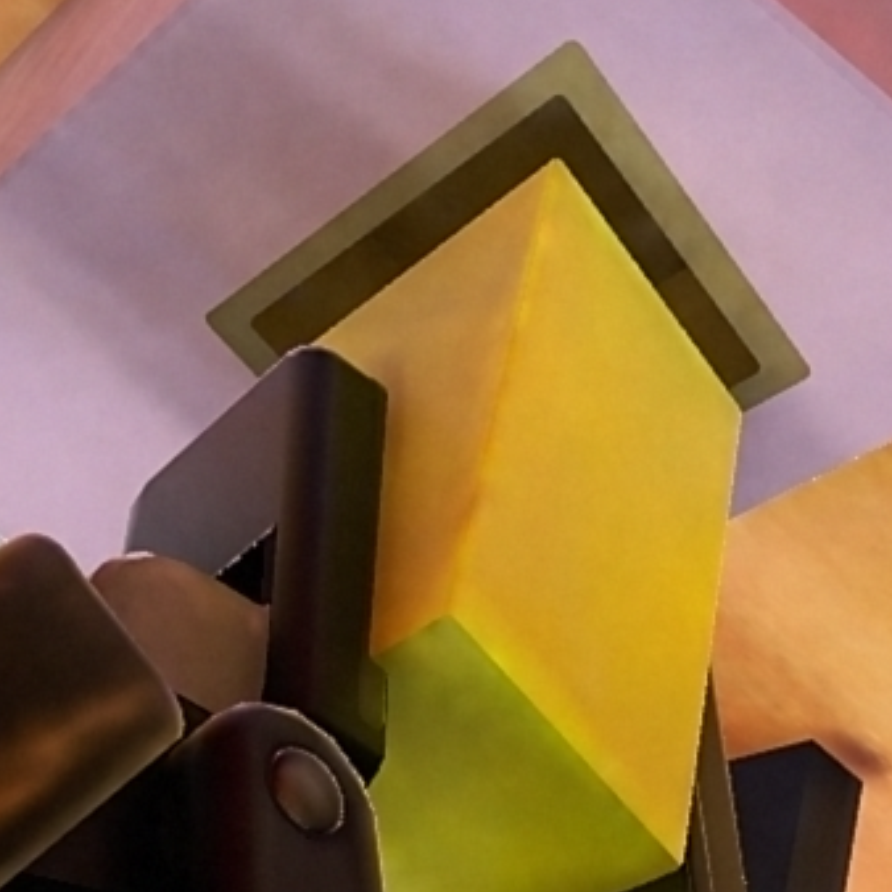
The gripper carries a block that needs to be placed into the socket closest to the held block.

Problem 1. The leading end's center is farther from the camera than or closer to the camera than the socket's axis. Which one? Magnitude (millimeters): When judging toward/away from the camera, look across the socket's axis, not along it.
0.6 mm farther
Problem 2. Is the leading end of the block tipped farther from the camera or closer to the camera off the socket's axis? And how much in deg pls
3° farther
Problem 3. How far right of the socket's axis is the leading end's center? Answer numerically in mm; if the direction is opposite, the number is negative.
+0.7
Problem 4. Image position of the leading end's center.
(490, 399)
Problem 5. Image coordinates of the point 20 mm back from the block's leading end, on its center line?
(440, 605)
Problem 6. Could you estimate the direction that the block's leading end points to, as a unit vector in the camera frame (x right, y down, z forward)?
[0.15, -0.70, 0.70]
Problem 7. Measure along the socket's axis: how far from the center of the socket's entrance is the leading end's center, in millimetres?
5.0 mm
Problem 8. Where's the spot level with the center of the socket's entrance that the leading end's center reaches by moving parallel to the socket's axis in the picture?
(505, 351)
